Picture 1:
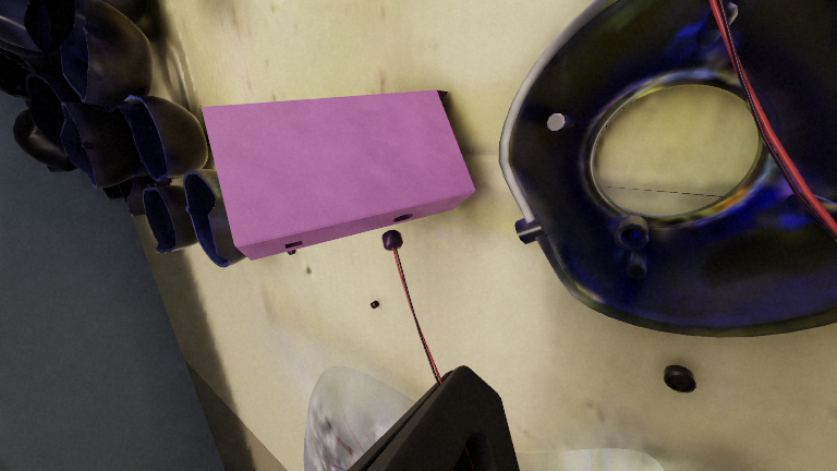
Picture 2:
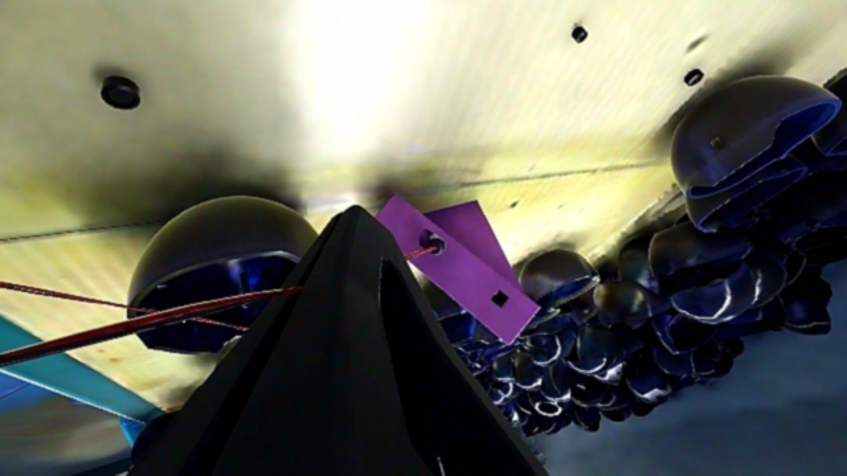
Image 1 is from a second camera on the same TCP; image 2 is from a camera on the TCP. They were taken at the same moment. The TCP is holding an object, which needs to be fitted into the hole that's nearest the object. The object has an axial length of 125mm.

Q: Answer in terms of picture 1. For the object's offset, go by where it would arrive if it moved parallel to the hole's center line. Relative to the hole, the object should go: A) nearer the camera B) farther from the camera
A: B
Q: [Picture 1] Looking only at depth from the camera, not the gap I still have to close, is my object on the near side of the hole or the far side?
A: It's on the near side.
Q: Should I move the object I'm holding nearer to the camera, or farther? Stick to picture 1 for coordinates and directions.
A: I should move it farther.
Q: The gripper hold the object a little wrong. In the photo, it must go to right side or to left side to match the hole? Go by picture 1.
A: Right side
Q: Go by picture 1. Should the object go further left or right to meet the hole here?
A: right
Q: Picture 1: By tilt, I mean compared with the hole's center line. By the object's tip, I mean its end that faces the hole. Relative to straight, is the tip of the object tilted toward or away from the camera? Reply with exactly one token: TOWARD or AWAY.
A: AWAY
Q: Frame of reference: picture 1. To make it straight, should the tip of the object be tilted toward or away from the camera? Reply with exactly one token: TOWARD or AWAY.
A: TOWARD
